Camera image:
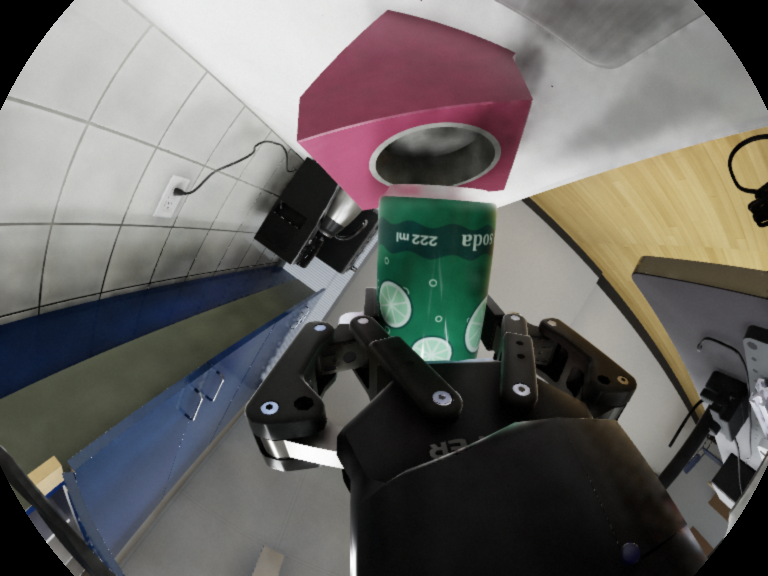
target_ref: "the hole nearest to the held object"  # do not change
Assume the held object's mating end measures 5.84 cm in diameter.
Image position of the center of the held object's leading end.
(438, 186)
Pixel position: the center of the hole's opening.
(435, 162)
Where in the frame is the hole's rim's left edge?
(377, 173)
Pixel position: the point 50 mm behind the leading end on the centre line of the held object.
(432, 283)
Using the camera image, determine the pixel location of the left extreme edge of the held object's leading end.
(389, 184)
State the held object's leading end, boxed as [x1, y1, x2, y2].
[389, 183, 488, 190]
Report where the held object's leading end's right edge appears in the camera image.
(488, 190)
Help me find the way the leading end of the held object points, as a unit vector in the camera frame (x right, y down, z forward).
[0.03, -0.95, -0.32]
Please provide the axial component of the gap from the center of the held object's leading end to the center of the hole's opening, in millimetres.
14.1 mm
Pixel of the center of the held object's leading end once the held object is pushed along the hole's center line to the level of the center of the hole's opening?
(434, 162)
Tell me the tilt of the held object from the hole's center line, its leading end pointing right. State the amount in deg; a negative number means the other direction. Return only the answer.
12
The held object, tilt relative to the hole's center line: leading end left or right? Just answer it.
right
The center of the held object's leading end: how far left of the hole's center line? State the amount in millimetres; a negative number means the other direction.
0.7
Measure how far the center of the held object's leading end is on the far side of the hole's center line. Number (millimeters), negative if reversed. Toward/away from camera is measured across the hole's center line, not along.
-0.7
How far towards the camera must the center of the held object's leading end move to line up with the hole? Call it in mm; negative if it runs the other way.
-0.7
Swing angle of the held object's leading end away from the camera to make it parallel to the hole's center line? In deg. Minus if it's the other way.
23
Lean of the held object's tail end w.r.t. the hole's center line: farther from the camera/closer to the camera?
farther
